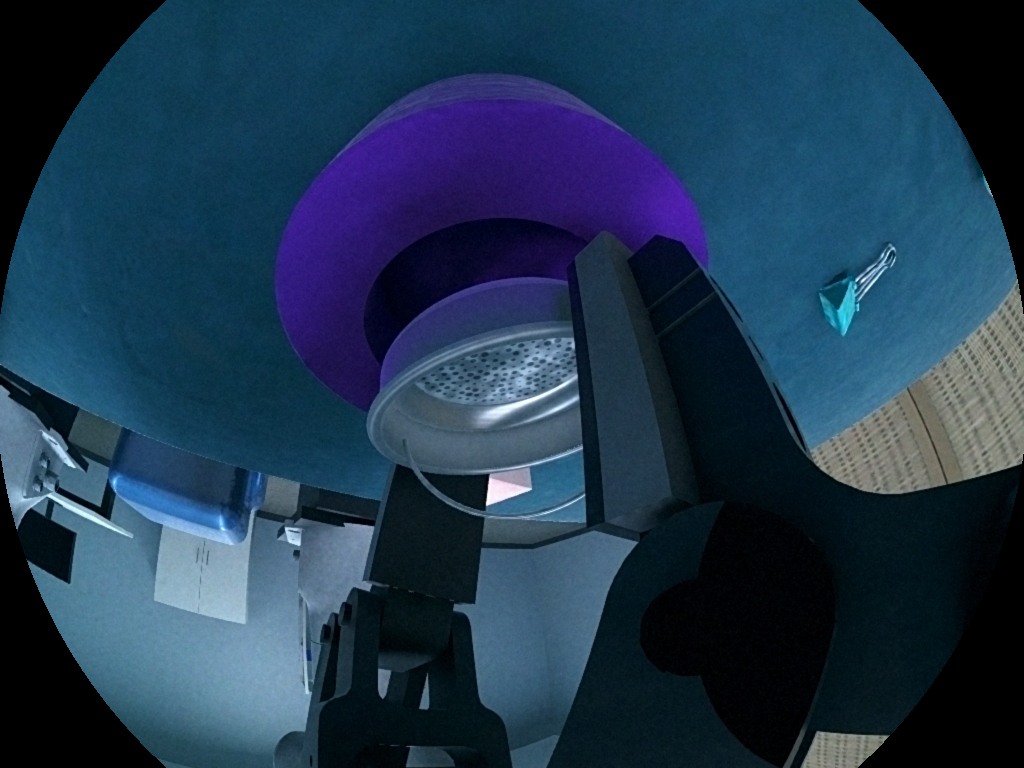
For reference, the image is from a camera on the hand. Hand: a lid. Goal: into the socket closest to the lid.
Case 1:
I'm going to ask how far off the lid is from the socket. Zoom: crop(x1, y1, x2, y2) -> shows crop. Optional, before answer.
crop(280, 170, 820, 710)
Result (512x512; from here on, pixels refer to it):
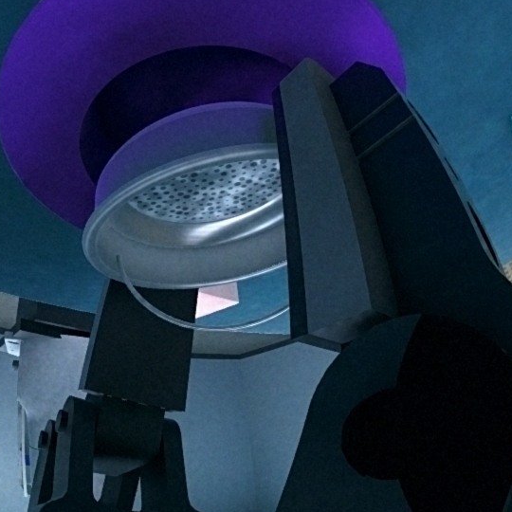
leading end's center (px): (214, 175)
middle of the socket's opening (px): (206, 158)
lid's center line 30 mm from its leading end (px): (247, 322)
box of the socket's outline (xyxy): [79, 45, 328, 224]
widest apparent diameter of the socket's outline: 249 px
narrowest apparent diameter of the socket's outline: 176 px
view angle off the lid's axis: 56 degrees
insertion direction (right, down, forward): [-0.09, -0.82, 0.57]
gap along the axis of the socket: 5.3 mm
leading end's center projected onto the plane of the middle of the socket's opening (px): (212, 156)

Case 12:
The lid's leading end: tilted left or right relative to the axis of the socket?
left

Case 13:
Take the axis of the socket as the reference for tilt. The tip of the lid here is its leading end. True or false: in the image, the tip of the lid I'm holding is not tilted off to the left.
False

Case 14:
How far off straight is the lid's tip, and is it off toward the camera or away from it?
5°, toward the camera

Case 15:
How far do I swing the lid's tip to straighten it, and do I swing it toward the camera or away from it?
5°, away from the camera

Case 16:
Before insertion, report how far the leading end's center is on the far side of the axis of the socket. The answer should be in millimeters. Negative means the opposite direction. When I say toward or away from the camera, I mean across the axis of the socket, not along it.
-0.3

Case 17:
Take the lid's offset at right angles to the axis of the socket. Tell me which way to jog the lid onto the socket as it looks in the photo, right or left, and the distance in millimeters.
Left, 1.3 millimeters

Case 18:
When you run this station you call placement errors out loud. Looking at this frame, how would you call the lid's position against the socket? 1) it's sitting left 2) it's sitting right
2
